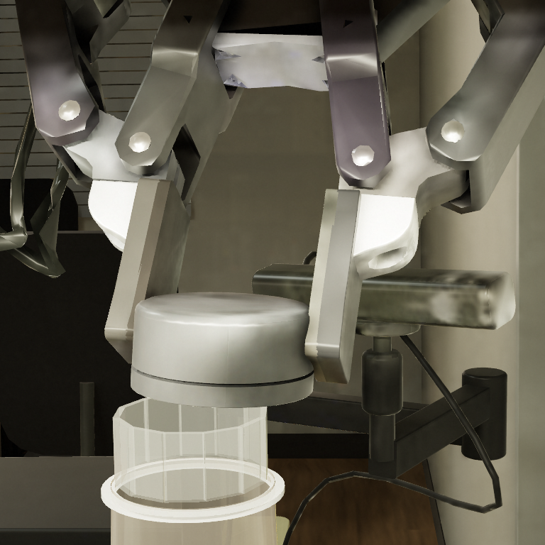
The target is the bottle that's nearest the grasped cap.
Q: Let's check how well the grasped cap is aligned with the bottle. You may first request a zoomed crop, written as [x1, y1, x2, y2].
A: [30, 210, 360, 540]
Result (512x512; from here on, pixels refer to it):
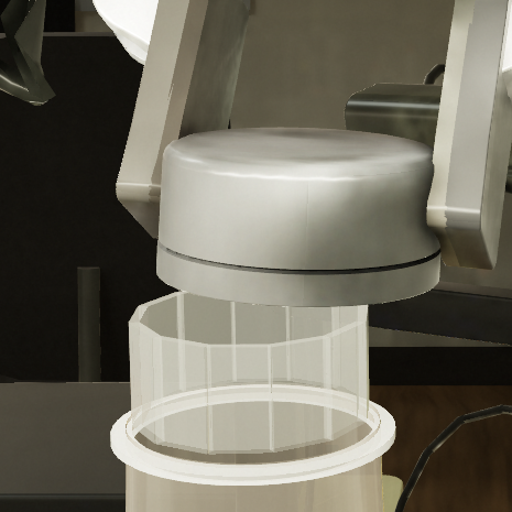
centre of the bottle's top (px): (249,312)
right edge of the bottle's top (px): (369,309)
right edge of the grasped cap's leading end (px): (439,283)
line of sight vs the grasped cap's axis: 77°
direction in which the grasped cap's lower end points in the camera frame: [-0.06, 0.99, 0.13]
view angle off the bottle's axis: 75°
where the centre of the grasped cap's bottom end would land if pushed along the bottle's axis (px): (299,312)
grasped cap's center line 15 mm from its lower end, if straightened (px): (295,168)
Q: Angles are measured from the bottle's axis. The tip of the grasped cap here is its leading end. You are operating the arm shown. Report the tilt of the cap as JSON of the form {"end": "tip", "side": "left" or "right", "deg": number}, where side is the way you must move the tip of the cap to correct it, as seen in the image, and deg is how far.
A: {"end": "tip", "side": "right", "deg": 4}
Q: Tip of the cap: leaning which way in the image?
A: Left
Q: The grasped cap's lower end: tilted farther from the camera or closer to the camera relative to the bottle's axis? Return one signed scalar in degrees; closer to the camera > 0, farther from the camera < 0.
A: +1
